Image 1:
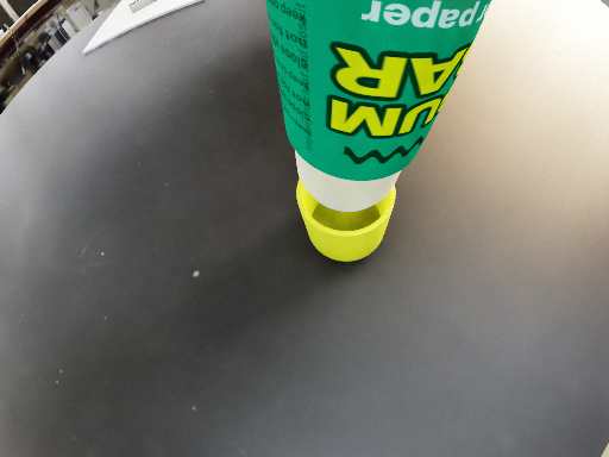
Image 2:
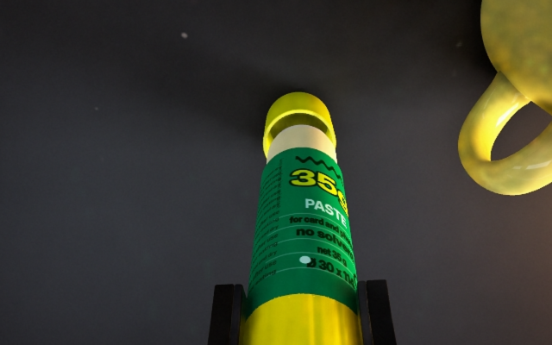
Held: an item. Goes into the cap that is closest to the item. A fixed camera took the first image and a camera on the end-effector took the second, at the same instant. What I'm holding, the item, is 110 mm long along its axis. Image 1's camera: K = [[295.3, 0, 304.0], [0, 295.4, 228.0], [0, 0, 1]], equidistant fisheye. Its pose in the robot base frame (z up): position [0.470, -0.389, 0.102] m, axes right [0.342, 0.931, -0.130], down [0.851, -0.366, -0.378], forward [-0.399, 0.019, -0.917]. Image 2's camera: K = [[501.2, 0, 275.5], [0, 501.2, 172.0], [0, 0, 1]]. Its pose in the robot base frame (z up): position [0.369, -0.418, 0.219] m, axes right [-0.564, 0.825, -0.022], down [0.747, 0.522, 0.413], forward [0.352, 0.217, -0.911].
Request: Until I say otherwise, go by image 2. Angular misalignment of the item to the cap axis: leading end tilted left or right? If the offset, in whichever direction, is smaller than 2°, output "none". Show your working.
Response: Leading end at [301, 151]
50 mm back along its center line: [302, 227]
If it were straight, that would be at [305, 211]
The difference has a component of 4.1 px left
At about 3.18 px/mm, that's 4.1 / 3.18 = 1.3 mm
Its back end leans asin(1.3 / 50) = 1° that way, so its leading end points right
Answer: none
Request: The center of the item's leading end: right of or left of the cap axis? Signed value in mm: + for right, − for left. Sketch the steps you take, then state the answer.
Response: Leading end at [301, 151], cap at [299, 144]
Gap along the axis ≈ 8.6 mm
Pushed straight in, it lands at [301, 143]
Its miss has a component of 1.6 px right
Scale that way ≈ 2.39 px/mm
Offset = 1.6 / 2.39 = 0.7 mm
Answer: 0.7
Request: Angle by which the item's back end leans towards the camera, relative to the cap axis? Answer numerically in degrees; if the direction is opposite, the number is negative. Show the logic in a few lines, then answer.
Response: Leading end at [301, 151]
50 mm back along its center line: [302, 227]
If it were straight, that would be at [305, 211]
The difference has a component of 16.4 px away from the camera
At about 2.77 px/mm, that's 16.4 / 2.77 = 5.9 mm
Its back end leans asin(5.9 / 50) = 7° that way, so its leading end points towards the camera
Answer: -7
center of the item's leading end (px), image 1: [346, 171]
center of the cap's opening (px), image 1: [345, 189]
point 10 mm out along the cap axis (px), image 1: [345, 171]
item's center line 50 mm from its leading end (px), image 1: [371, 12]
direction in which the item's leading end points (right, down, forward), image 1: [0.04, 0.30, 0.95]
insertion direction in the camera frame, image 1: [0.13, 0.38, 0.92]
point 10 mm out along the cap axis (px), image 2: [299, 153]
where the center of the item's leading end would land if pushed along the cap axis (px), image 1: [346, 187]
